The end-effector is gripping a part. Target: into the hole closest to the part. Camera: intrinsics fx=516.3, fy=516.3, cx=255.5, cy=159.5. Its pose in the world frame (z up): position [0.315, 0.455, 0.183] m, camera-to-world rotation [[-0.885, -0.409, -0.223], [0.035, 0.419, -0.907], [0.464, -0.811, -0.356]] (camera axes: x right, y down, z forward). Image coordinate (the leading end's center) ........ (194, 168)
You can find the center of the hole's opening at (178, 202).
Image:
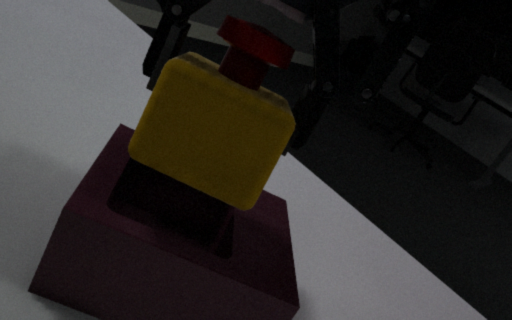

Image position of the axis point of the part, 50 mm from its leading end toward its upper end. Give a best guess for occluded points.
(233, 88)
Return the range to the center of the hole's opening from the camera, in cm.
30.7 cm
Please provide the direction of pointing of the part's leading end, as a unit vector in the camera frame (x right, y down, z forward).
[-0.45, 0.86, 0.23]
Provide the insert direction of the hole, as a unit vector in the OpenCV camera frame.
[-0.46, 0.81, 0.36]
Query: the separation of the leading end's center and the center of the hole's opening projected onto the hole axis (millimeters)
26.0 mm
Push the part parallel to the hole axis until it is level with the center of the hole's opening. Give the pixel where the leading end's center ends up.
(175, 205)
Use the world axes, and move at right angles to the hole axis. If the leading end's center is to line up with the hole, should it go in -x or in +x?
-x
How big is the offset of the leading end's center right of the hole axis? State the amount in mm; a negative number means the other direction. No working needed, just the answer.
-0.5
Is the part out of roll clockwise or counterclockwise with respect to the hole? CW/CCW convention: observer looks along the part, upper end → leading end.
clockwise
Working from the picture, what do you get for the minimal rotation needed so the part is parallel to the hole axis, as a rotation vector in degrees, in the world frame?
[-8, 0, 0]
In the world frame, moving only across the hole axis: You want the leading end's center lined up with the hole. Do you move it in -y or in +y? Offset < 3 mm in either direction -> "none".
-y
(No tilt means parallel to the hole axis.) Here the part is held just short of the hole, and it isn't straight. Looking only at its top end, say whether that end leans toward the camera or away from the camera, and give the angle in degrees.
Away from the camera, 8°
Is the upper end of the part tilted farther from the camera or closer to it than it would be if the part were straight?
farther
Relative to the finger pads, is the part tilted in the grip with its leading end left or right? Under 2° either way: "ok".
ok
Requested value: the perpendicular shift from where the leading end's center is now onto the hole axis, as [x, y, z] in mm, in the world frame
[-1.1, -4.4, 0.0]
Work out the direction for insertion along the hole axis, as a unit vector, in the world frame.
[0.00, 0.00, -1.00]
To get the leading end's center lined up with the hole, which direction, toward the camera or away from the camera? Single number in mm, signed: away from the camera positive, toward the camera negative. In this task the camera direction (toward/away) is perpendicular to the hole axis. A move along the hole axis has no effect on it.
4.5
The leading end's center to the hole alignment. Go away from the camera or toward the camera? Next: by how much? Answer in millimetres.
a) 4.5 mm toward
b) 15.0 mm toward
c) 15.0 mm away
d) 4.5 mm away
d
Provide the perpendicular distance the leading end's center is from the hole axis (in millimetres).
4.5 mm
